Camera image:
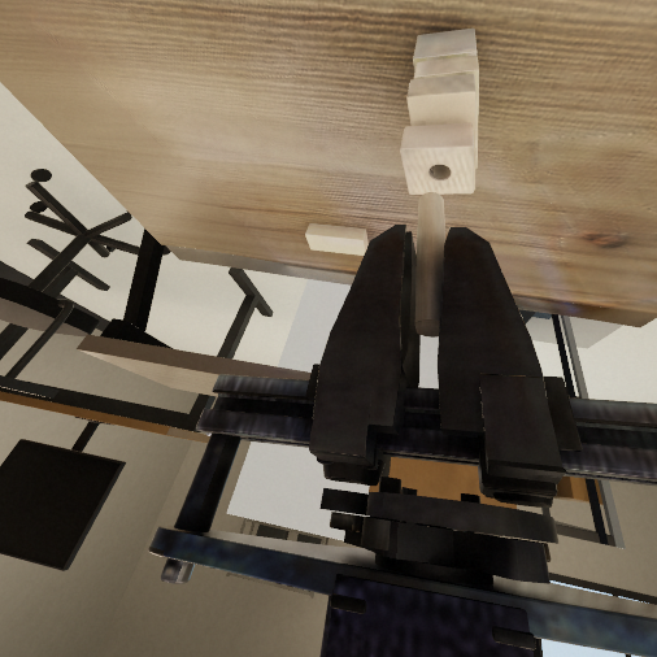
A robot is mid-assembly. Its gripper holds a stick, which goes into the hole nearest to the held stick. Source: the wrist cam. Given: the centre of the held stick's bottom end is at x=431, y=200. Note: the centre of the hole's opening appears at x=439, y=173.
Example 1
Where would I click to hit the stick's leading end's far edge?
x=430, y=209
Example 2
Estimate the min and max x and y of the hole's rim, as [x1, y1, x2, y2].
[428, 165, 451, 180]
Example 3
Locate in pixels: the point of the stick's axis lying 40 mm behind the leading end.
x=430, y=300
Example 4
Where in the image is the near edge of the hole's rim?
x=440, y=165
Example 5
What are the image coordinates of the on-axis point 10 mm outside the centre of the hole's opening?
x=439, y=189
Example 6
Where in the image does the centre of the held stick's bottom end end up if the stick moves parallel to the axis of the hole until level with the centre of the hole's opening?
x=434, y=158
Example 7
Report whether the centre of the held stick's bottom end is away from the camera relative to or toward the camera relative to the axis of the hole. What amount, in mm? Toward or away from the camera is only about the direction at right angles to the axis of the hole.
toward, 8.6 mm
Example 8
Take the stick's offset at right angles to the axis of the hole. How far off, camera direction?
8.6 mm too close to the camera.
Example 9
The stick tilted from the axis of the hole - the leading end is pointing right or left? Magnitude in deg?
left, 3 degrees
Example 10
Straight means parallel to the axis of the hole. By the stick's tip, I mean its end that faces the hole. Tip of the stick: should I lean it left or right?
Right.
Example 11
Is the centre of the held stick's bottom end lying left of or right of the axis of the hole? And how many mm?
left, 2.7 mm
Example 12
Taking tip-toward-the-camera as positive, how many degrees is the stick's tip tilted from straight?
-7 degrees
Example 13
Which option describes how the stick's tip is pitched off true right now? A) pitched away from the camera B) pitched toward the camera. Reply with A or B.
A
